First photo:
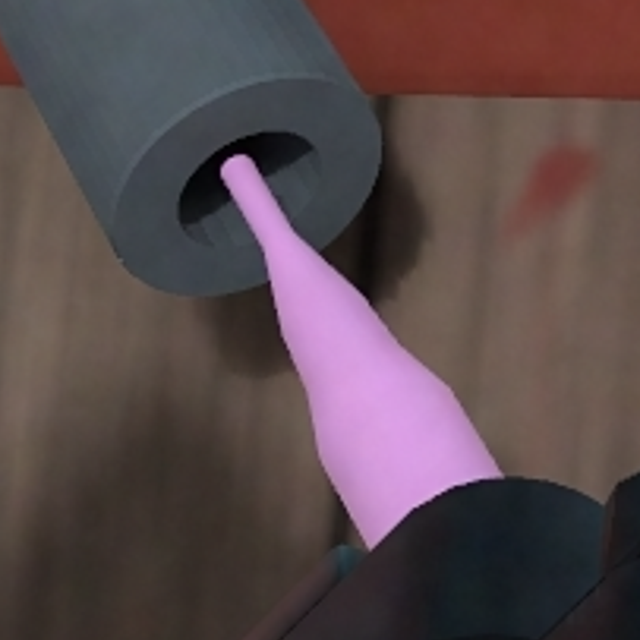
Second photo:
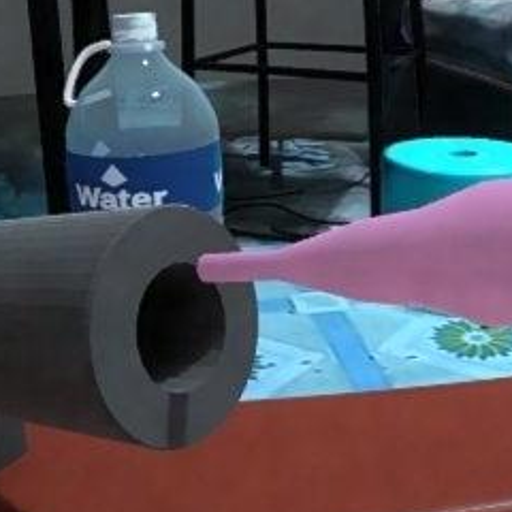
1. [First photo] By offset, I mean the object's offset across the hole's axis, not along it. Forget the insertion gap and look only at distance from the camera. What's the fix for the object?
Move it away from the camera.

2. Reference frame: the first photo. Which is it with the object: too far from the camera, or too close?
Too close to the camera, 6.0 mm.
